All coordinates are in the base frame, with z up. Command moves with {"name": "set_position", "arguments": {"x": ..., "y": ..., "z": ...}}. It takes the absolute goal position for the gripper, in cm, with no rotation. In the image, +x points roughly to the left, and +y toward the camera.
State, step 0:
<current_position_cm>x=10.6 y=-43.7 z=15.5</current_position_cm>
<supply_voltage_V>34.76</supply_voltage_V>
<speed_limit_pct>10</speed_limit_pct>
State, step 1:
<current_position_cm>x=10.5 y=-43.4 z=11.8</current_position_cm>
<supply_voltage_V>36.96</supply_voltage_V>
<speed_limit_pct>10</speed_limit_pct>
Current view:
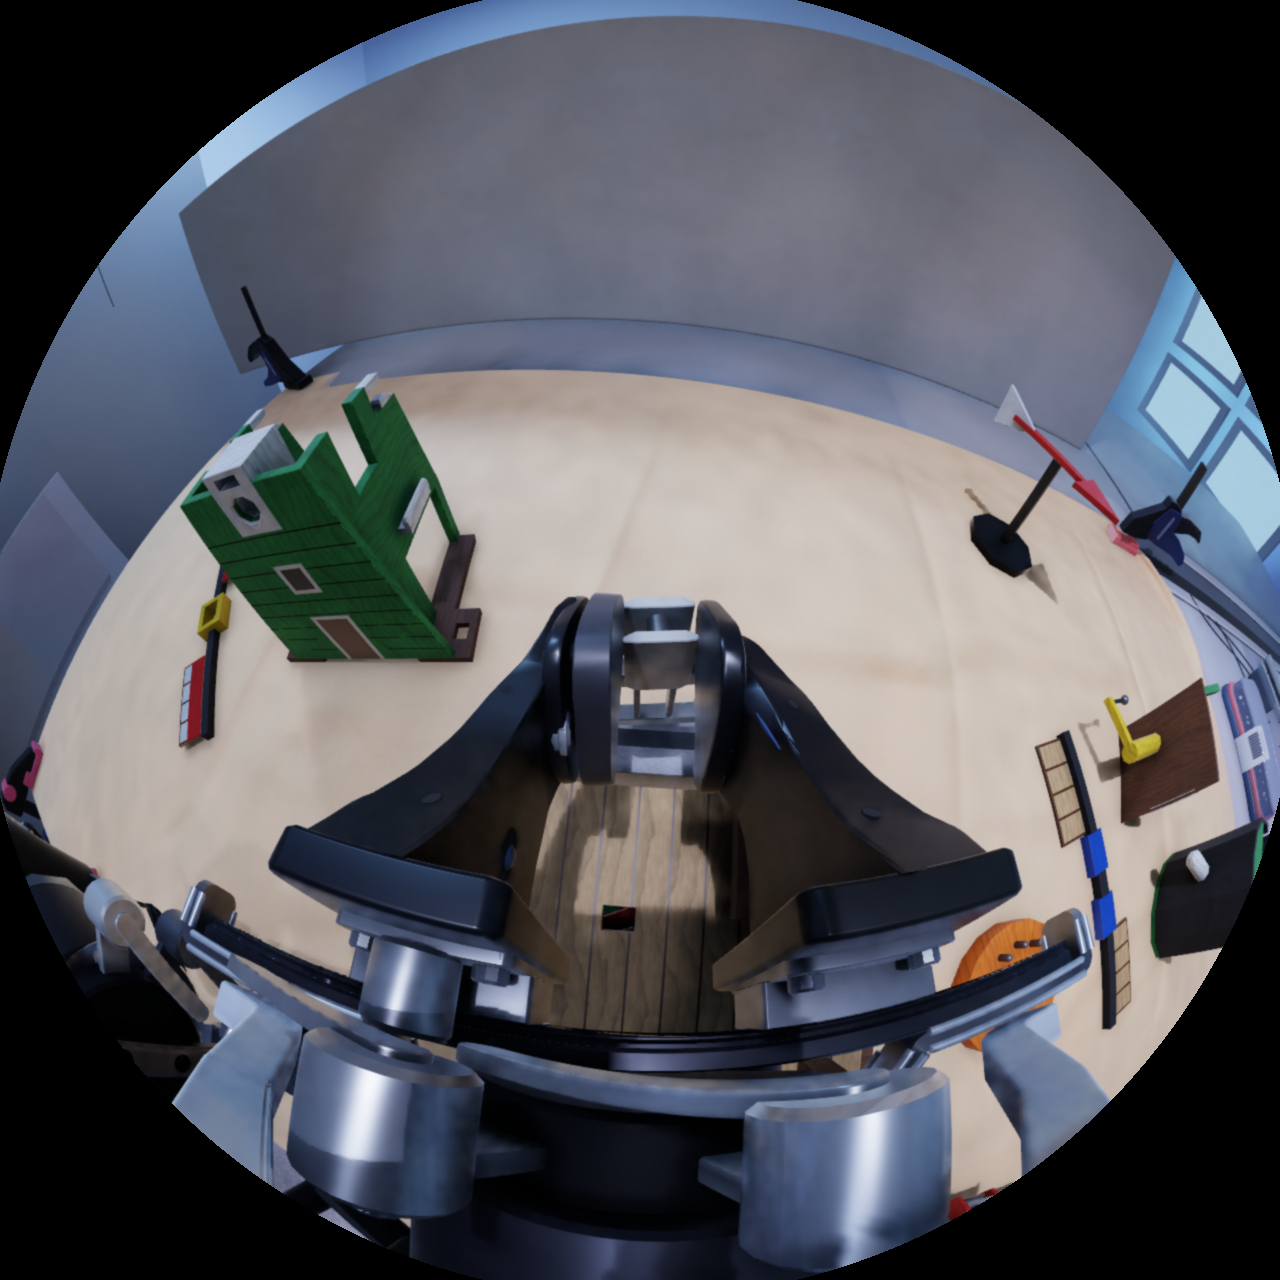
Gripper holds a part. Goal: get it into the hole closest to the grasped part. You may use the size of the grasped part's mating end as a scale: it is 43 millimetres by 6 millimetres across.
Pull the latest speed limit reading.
10%
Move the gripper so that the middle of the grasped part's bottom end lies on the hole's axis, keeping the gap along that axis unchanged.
{"name": "set_position", "arguments": {"x": 10.3, "y": -43.2, "z": 11.8}}
